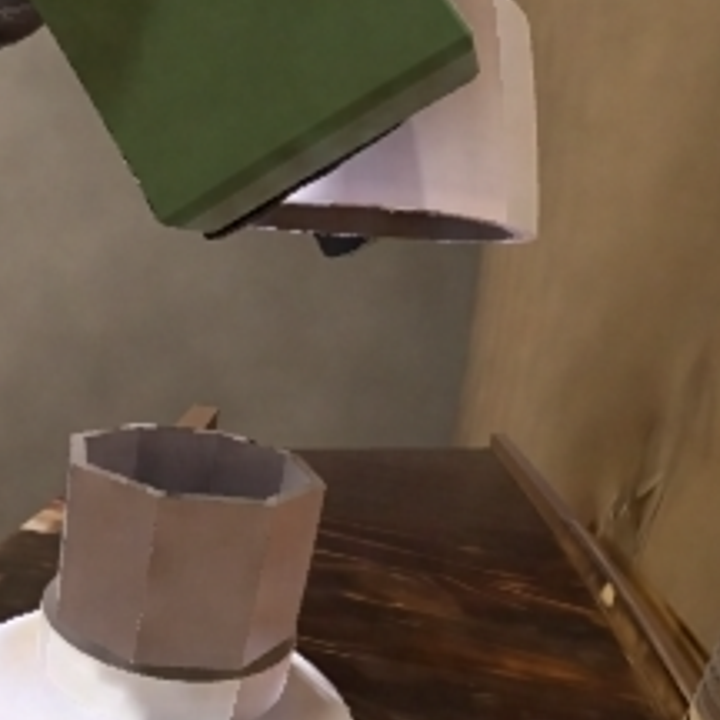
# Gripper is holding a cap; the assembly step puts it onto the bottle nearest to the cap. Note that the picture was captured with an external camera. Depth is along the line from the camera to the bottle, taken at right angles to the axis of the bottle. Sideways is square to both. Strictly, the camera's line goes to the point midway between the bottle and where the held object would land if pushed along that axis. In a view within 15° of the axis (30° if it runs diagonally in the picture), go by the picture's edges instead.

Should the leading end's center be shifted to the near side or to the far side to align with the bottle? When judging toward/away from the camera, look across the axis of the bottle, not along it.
Far side
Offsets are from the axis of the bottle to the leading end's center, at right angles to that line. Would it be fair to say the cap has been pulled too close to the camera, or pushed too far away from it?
pulled
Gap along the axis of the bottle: 25 mm
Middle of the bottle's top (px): (194,458)
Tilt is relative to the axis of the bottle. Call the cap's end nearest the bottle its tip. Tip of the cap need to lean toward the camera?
No
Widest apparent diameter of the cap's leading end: 363 px
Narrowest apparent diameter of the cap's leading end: 33 px
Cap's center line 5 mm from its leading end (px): (355,169)
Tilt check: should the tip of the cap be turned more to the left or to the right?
left
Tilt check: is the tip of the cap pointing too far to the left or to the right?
right
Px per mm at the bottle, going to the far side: 2.7
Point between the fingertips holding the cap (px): (387,189)
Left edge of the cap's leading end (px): (174,215)
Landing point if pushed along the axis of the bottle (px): (318,495)
